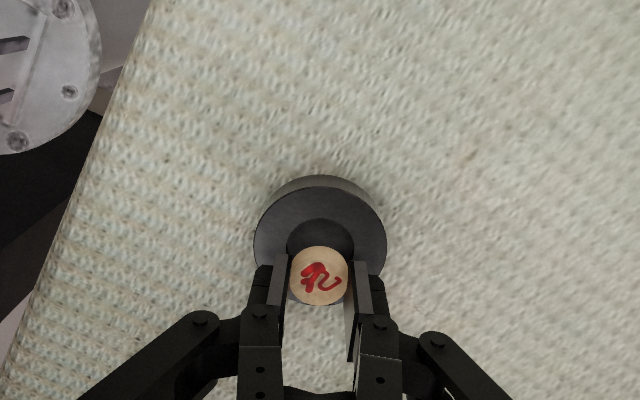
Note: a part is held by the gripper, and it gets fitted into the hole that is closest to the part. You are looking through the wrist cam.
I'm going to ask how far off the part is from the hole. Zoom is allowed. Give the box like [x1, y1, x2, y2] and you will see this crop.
[220, 180, 400, 360]
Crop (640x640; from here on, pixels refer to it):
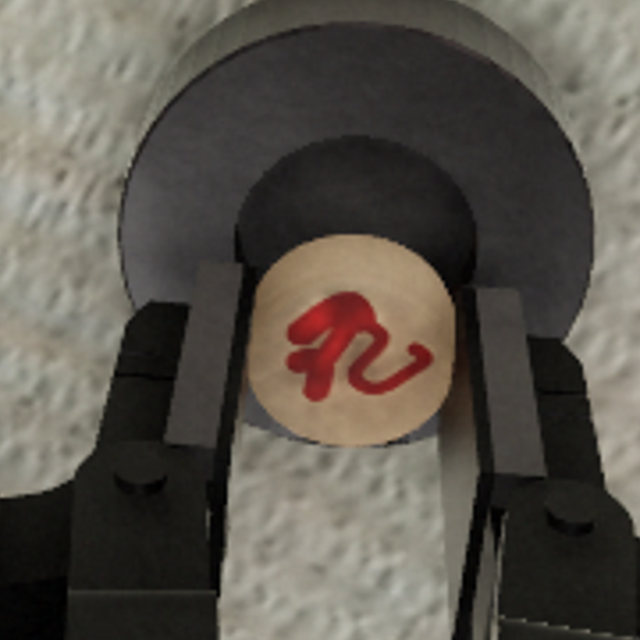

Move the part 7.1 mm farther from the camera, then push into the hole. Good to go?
Not yet. That move goes the wrong way. Tilt the part's back end 6.1° closer to the camera, pivoting on its leading end. Move the part 7.1 mm closer to the camera. Then push it straight in.
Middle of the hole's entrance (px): [355, 247]
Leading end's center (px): [352, 314]
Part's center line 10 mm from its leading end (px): [350, 365]
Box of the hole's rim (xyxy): [234, 136, 477, 353]
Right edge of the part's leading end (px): [453, 316]
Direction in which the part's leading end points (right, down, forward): [0.01, -0.47, 0.88]
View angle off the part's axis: 35.6°
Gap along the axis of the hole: 3.4 mm
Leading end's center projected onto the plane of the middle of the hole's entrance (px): [352, 300]
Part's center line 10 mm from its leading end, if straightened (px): [350, 357]
